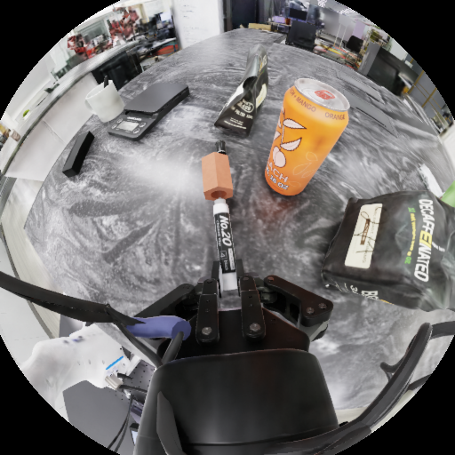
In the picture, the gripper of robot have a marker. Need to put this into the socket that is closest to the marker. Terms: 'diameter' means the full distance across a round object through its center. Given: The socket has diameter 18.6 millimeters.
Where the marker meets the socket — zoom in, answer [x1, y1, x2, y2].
[180, 160, 280, 260]
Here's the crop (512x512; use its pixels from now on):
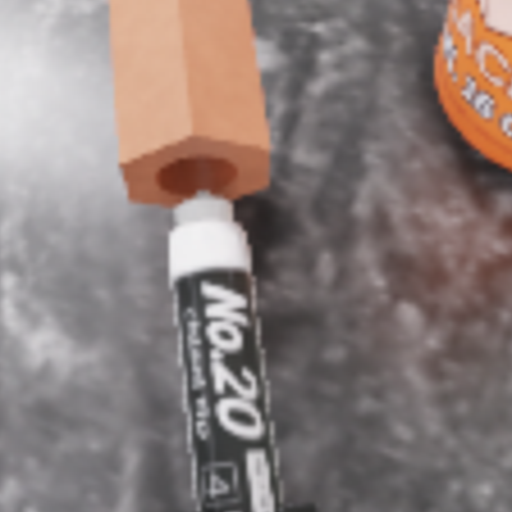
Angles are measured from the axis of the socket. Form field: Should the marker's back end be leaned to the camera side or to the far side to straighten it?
The back end should be leaned 4.1° to the camera side.
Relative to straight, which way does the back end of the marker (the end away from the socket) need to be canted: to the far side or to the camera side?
Camera side
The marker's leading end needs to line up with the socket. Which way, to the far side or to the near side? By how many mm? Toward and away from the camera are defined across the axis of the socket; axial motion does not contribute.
Hard to tell from this view: probably between 9 mm to the near side and 1 mm to the far side. A closer look or another angle would help.
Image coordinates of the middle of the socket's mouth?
[196, 176]
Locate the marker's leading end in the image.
[201, 190]
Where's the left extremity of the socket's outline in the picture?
[155, 180]
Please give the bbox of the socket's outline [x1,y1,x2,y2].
[155, 155, 237, 194]
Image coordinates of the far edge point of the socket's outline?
[198, 194]
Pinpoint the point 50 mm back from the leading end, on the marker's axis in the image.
[228, 409]
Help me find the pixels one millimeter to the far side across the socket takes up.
2.1
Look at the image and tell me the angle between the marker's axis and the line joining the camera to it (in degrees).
67.2°
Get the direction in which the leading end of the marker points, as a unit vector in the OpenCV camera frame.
[-0.12, -0.97, 0.22]
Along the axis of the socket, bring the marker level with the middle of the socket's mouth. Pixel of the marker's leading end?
[199, 177]
